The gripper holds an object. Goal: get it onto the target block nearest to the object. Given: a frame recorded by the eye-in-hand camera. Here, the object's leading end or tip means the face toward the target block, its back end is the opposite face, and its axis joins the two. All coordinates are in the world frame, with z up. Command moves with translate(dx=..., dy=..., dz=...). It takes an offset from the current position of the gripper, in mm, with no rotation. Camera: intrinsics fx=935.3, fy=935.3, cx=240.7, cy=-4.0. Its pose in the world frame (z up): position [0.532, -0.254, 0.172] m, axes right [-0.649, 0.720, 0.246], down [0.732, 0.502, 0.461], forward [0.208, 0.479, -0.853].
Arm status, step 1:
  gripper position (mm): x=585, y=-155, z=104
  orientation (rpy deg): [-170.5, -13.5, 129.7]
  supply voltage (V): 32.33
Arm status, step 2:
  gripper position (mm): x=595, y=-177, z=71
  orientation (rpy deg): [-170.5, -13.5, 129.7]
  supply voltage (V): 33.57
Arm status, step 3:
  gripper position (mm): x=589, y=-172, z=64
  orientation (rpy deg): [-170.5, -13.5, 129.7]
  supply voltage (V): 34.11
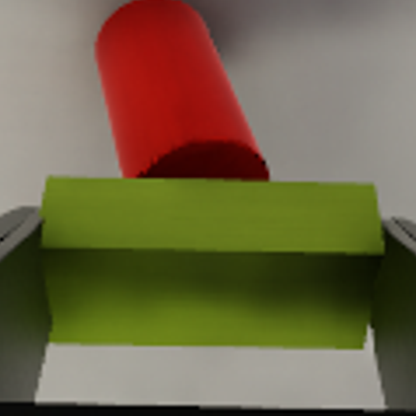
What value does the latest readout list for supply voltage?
34.11 V

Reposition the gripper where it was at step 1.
translate(dx=-4, dy=17, dz=40)

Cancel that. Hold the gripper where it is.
translate(dx=0, dy=0, dz=0)

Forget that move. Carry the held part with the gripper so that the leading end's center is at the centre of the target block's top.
translate(dx=0, dy=0, dz=-8)
